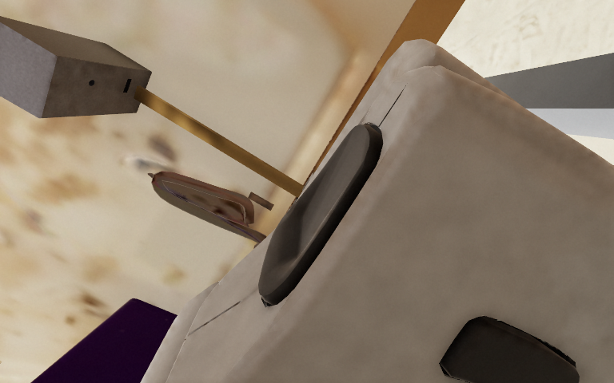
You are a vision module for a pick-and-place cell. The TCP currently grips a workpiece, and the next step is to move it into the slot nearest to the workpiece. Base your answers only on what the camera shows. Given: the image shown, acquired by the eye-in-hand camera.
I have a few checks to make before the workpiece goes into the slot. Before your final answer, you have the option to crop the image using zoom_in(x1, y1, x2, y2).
zoom_in(100, 40, 200, 140)
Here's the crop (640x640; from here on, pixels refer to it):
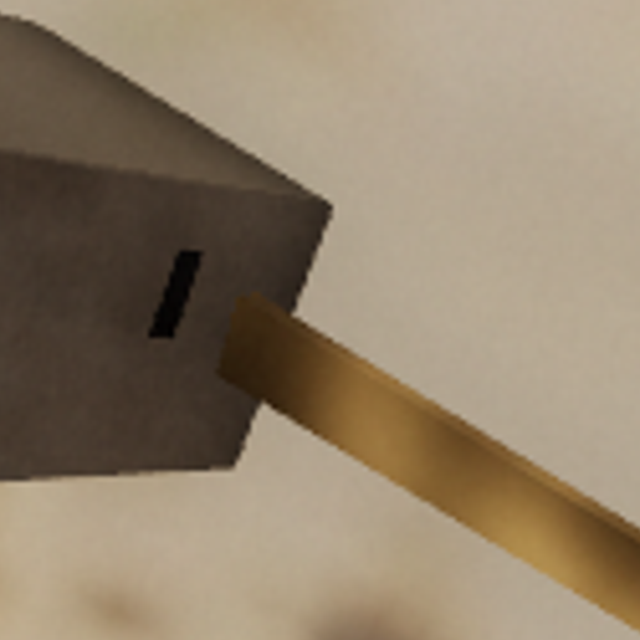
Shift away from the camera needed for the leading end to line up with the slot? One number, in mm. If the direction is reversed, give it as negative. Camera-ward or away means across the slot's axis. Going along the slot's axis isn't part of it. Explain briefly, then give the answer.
Leading end at [236, 334], slot at [176, 294]
Gap along the axis ≈ 5.1 mm
Pushed straight in, it lands at [191, 307]
Its miss has a component of 19.9 px farther from the camera
Scale that way ≈ 6.28 px/mm
Offset = 19.9 / 6.28 = 3.2 mm
So: -3.2
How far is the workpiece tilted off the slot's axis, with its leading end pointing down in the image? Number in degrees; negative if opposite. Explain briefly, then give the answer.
Leading end at [236, 334]
30 mm back along its center line: [493, 491]
If it were straight, that would be at [495, 490]
The difference has a component of 1.3 px down in the image
At about 9.52 px/mm, that's 1.3 / 9.52 = 0.1 mm
Its rear end leans asin(0.1 / 30) = 0° that way
So: 0
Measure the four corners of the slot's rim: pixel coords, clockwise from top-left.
[179, 249], [204, 251], [173, 338], [147, 337]
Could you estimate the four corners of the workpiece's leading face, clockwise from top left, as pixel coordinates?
[237, 295], [258, 294], [236, 372], [215, 374]
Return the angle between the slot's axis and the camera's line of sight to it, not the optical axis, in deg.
59 degrees
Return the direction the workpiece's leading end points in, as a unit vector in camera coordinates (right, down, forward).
[-0.85, -0.52, -0.08]
